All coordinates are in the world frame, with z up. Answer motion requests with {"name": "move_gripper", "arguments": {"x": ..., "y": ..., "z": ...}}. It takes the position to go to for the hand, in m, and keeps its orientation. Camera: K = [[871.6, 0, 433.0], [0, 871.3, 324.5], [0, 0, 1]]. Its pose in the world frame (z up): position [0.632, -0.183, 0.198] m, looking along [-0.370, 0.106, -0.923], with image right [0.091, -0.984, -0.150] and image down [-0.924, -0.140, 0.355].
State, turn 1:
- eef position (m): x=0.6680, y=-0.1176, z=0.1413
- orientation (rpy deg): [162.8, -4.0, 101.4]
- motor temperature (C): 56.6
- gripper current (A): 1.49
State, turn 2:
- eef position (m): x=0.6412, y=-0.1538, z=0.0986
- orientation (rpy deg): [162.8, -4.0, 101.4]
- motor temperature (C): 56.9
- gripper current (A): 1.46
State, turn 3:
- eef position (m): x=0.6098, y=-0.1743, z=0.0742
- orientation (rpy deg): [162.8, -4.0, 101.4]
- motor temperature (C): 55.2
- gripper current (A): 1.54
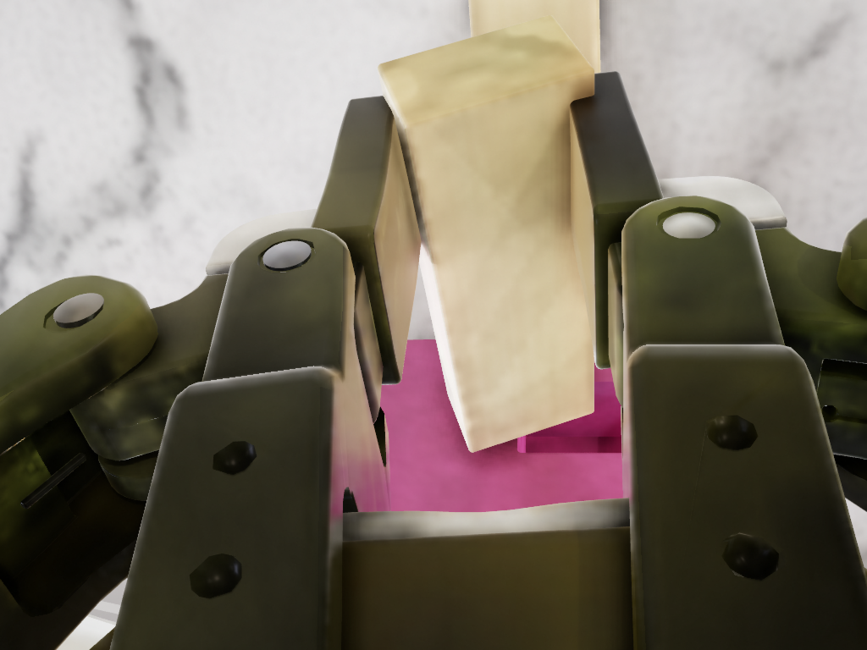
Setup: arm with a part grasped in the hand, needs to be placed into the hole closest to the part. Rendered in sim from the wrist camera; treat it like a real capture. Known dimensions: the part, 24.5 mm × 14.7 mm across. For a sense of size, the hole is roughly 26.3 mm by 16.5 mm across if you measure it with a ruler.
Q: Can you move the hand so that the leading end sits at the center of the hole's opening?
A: {"name": "move_gripper", "arguments": {"x": 0.6070, "y": -0.1874, "z": 0.0696}}
